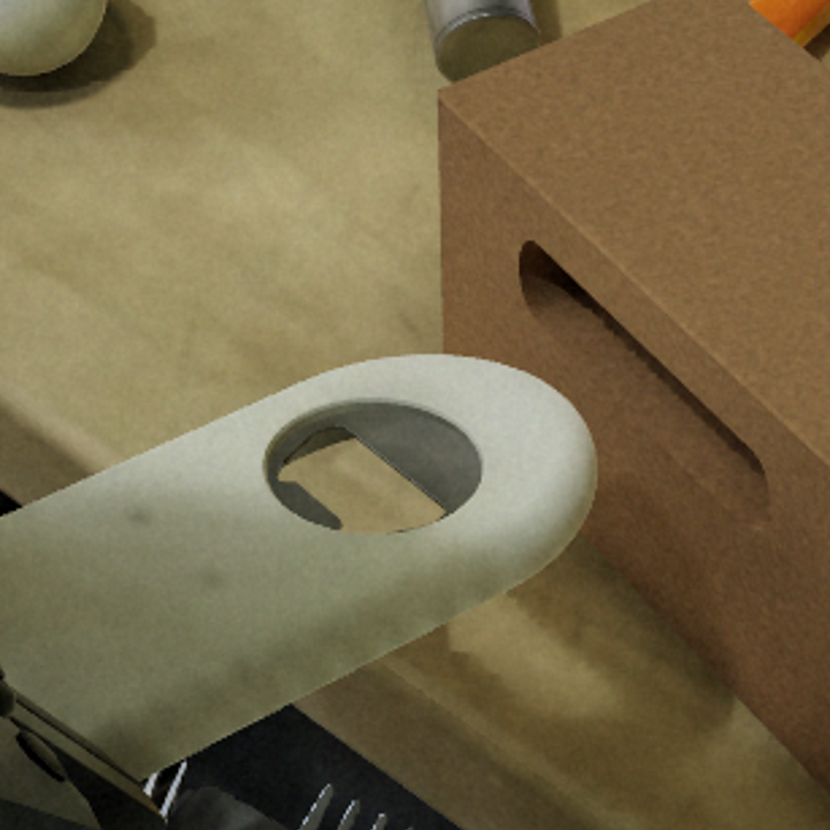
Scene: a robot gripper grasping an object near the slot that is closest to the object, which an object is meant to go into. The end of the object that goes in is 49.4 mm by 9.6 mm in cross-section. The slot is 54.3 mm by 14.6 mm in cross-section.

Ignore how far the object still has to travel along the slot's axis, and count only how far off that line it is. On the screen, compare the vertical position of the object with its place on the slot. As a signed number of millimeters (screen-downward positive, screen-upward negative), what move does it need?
+2.1 mm
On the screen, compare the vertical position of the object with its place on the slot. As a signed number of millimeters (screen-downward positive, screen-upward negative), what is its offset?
-2.1 mm
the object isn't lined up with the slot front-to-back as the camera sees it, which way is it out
forward, toward the camera
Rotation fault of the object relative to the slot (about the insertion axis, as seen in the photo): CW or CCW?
CCW
